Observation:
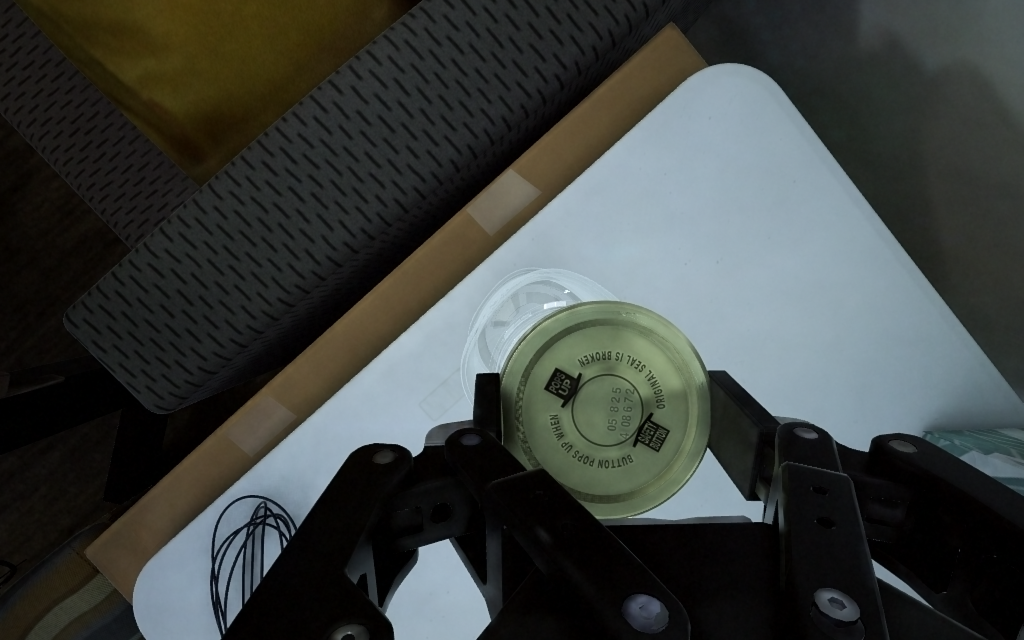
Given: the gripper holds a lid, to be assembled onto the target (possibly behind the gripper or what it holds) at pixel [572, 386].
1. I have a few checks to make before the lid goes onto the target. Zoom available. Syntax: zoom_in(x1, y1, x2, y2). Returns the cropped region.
zoom_in(400, 140, 750, 490)
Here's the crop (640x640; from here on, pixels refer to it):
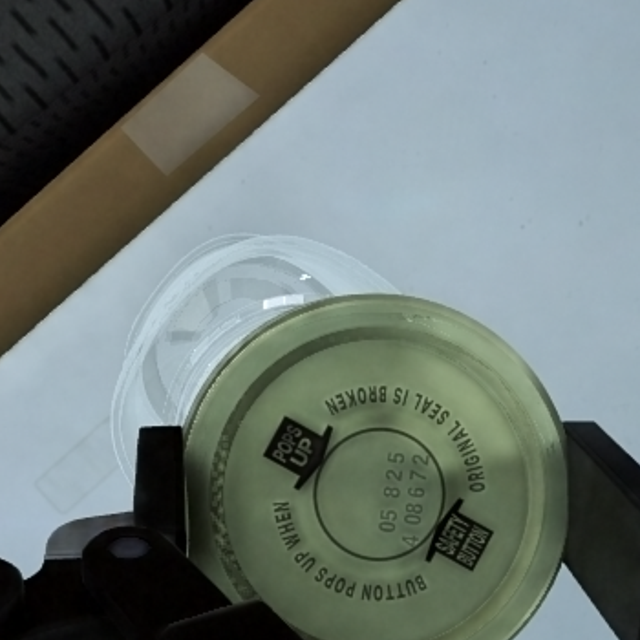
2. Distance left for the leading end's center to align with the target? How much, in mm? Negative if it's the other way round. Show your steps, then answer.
Leading end at (363, 485), target at (314, 451)
Gap along the axis ≈ 34.8 mm
Pushed straight on, it lands at (329, 442)
Its miss has a component of 14.3 px right
Scale that way ≈ 4.76 px/mm
Offset = 14.3 / 4.76 = 3.0 mm
So: 3.0
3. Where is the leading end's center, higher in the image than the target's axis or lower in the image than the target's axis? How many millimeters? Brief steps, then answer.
Leading end at (363, 485), target at (314, 451)
Gap along the axis ≈ 34.8 mm
Pushed straight on, it lands at (329, 442)
Its miss has a component of 8.6 px toward the top of the picture
Scale that way ≈ 4.71 px/mm
Offset = 8.6 / 4.71 = 1.8 mm
So: higher, 1.8 mm
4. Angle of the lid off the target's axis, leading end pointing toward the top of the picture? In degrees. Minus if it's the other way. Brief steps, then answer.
Leading end at (363, 485)
10 mm back along its center line: (377, 495)
If it were straight, that would be at (376, 500)
The difference has a component of 5.6 px toward the top of the picture
At about 6.03 px/mm, that's 5.6 / 6.03 = 0.9 mm
Its back end leans asin(0.9 / 10) = 5° that way, so its leading end points toward the bottom of the picture
So: -5
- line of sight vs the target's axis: 16°
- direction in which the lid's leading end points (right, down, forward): [-0.05, 0.00, 1.00]
